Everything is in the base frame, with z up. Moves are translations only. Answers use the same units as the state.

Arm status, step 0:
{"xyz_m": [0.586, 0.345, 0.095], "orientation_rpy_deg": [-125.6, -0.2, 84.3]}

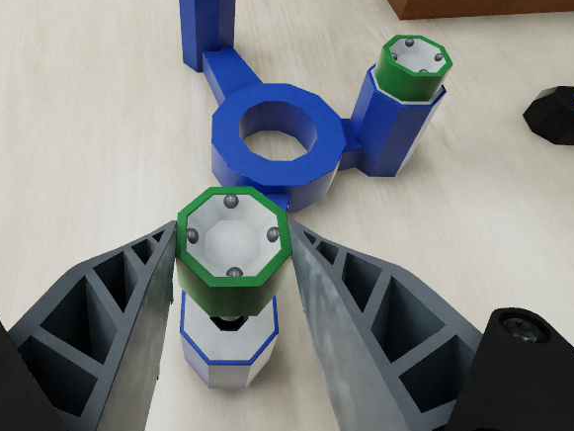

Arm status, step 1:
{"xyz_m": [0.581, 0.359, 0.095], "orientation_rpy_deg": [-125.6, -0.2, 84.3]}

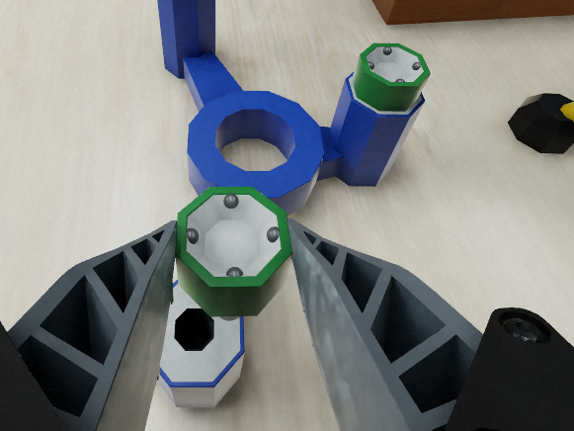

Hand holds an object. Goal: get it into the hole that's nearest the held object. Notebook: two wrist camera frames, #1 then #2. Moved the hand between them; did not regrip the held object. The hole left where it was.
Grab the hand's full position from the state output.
[0.581, 0.359, 0.095]

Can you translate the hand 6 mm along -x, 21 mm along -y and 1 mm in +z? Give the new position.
[0.575, 0.338, 0.096]

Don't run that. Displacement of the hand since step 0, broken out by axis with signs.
[-0.005, 0.014, 0.000]
